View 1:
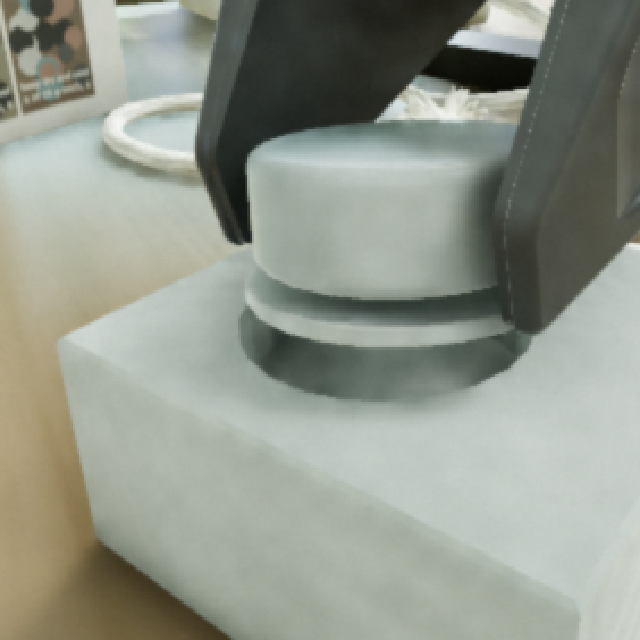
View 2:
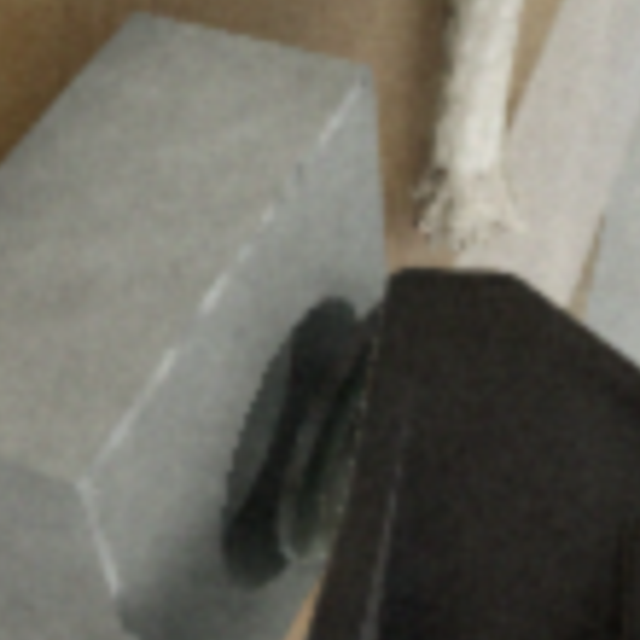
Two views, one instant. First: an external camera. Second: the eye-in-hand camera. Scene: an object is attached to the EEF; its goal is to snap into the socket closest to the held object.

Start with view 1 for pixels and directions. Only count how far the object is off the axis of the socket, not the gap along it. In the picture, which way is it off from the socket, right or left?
right
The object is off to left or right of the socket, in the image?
Right
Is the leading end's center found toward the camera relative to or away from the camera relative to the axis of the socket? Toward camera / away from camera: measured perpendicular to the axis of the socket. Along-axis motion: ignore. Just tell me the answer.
Toward
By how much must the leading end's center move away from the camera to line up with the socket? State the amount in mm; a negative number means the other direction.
+5
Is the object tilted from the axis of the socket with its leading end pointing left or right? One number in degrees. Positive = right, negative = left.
+1.3
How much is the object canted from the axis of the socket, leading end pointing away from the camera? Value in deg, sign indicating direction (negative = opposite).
-7.1
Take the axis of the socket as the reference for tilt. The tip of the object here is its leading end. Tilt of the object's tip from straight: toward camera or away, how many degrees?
Toward, 7.1°
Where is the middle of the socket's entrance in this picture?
[385, 314]
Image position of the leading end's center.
[403, 283]
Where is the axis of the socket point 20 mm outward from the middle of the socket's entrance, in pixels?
[383, 129]
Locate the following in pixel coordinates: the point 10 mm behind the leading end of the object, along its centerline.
[400, 182]
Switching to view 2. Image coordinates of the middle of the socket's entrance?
[296, 444]
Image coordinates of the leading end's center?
[357, 416]
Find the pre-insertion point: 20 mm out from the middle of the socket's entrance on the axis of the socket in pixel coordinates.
[479, 503]
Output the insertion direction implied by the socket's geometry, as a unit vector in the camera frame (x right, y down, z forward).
[-0.93, -0.26, 0.27]
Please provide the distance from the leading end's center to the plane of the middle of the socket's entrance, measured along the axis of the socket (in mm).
6 mm
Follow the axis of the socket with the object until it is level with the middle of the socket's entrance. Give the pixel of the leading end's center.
[304, 400]
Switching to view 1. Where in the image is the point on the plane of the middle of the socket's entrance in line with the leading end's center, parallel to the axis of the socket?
[403, 336]
